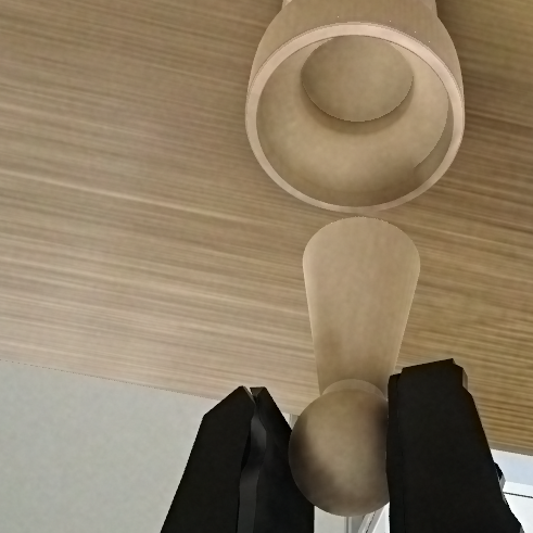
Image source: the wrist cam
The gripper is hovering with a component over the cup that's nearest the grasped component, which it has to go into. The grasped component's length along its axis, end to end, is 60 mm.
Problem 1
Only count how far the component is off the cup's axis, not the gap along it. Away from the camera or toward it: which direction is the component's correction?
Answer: Toward the camera.

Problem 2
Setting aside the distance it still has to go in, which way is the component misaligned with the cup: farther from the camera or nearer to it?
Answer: Farther

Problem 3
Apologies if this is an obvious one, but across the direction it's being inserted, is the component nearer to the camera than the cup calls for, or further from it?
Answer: further

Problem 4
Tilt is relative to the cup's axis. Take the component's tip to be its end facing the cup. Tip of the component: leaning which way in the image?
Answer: Right

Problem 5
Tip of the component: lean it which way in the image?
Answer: Left

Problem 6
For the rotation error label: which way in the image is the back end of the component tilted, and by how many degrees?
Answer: Left, 2°

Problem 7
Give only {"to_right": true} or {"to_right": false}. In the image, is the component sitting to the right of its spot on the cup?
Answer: {"to_right": true}

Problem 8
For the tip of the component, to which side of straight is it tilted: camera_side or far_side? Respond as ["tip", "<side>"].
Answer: ["tip", "far_side"]

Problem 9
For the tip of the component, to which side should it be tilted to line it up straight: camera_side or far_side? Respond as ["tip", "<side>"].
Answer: ["tip", "camera_side"]

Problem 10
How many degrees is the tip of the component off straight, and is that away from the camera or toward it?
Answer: 2°, away from the camera
